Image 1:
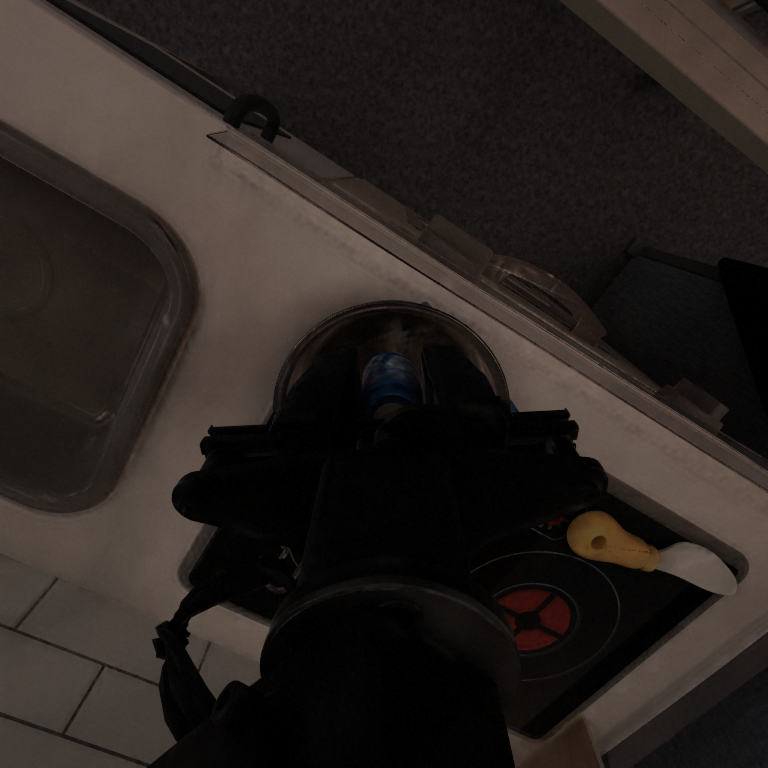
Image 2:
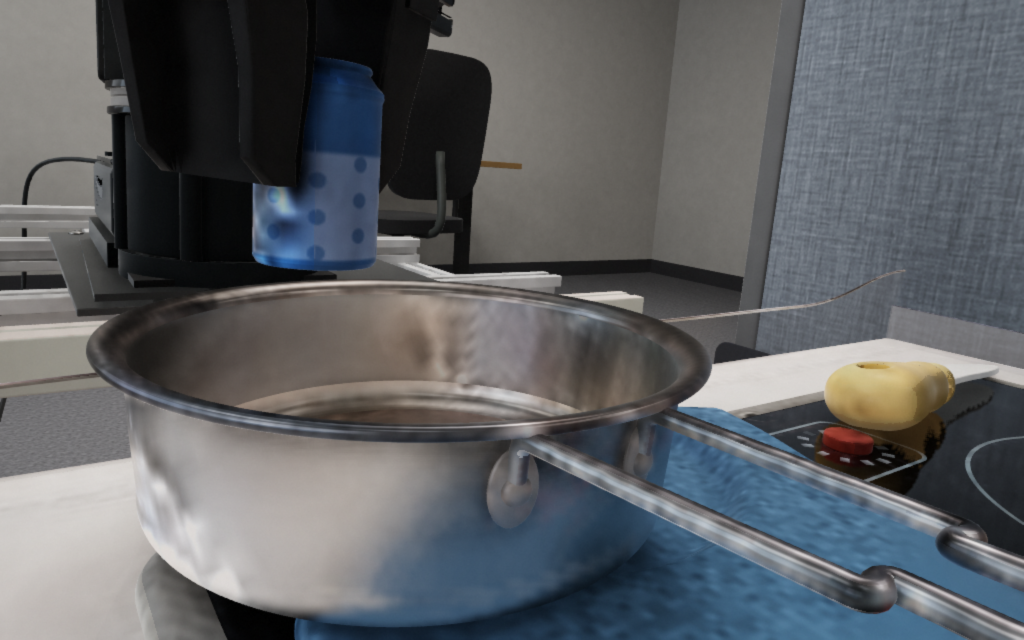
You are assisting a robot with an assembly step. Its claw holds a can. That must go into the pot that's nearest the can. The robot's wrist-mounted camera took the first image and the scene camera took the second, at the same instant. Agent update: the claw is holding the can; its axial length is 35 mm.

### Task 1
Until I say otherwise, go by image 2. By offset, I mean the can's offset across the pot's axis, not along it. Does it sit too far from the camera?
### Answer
Yes.
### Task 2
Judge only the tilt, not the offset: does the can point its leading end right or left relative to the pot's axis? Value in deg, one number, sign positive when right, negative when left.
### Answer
-0.8
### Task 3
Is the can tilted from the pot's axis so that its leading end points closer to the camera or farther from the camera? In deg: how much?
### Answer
closer, 0.5 degrees
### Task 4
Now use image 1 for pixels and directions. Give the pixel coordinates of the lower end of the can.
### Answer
(391, 377)
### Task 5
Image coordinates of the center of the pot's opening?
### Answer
(390, 417)
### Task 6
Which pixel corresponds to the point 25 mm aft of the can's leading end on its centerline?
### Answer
(391, 406)
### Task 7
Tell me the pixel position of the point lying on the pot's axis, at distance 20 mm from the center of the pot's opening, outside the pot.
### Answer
(390, 441)
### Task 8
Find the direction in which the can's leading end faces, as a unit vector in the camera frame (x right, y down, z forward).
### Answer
[0.01, -0.40, 0.92]
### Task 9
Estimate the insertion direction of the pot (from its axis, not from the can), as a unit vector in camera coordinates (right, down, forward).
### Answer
[0.02, -0.40, 0.92]
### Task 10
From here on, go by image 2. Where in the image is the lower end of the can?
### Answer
(315, 262)
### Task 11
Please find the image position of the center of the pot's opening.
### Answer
(415, 326)
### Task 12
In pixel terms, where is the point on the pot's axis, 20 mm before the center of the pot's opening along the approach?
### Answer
(419, 210)
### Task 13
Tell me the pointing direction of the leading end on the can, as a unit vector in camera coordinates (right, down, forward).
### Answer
[-0.08, 0.98, 0.20]
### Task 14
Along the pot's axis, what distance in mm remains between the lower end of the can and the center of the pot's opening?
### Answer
8.7 mm
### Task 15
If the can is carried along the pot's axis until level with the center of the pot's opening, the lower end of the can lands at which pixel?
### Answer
(315, 309)
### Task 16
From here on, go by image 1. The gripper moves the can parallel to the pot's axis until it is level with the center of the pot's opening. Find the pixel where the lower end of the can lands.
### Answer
(391, 369)
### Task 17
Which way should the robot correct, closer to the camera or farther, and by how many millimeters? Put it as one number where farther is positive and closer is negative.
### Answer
+21.5 mm
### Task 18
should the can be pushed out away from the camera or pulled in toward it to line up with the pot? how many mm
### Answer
pushed out away from the camera, 21.5 mm
